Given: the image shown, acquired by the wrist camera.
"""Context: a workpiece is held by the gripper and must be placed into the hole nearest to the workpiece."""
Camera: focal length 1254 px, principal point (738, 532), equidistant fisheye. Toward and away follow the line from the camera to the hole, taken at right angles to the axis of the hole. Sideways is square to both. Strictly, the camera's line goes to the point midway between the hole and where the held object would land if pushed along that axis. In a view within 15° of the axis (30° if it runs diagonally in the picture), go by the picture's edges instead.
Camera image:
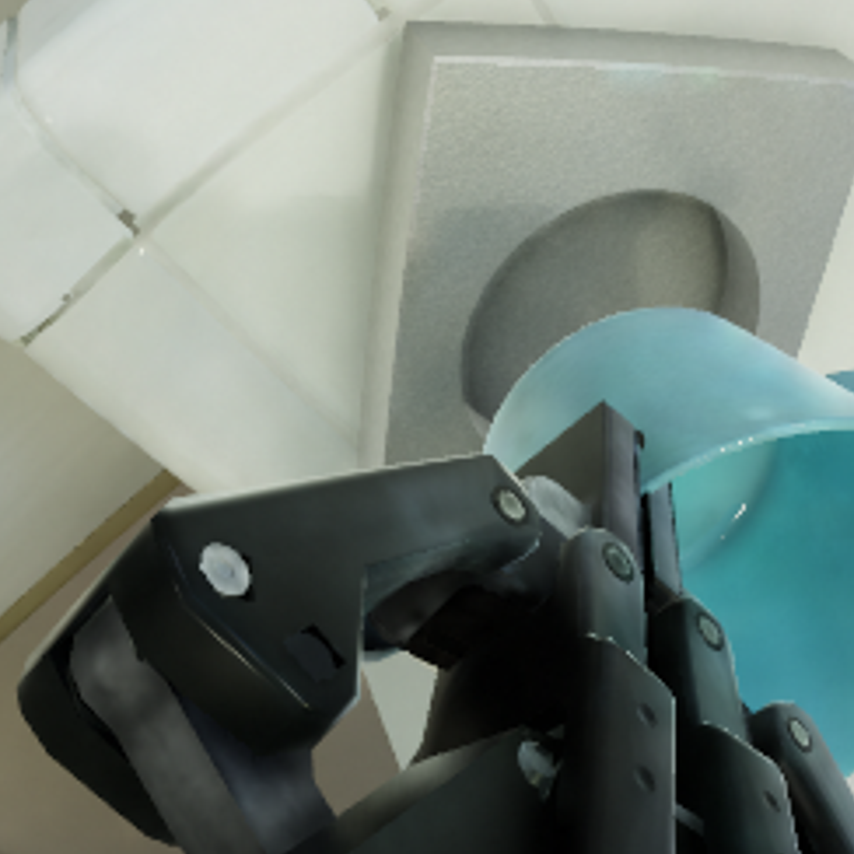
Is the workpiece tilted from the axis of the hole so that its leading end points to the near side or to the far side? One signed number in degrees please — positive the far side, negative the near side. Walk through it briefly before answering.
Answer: Leading end at (633, 449)
50 mm back along its center line: (734, 600)
If it were straight, that would be at (743, 612)
The difference has a component of 13.7 px to the near side
At about 3.22 px/mm, that's 13.7 / 3.22 = 4.3 mm
Its rear end leans asin(4.3 / 50) = 5° that way, so its leading end points to the far side
Answer: +5
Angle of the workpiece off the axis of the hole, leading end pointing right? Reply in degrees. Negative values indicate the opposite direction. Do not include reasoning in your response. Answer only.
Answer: 0
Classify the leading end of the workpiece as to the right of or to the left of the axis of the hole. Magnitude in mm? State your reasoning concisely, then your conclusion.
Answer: Leading end at (633, 449), hole at (617, 342)
Gap along the axis ≈ 37.4 mm
Pushed straight in, it lands at (567, 353)
Its miss has a component of 47.3 px left
Scale that way ≈ 4.34 px/mm
Offset = 47.3 / 4.34 = 10.9 mm
Answer: 10.9 mm left
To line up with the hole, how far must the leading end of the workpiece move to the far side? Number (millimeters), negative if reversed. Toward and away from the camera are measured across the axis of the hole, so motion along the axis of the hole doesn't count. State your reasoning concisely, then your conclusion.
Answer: Leading end at (633, 449), hole at (617, 342)
Gap along the axis ≈ 37.4 mm
Pushed straight in, it lands at (567, 353)
Its miss has a component of 20.1 px to the near side
Scale that way ≈ 3.27 px/mm
Offset = 20.1 / 3.27 = 6.1 mm
Answer: +6.1
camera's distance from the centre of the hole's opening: 29.3 cm
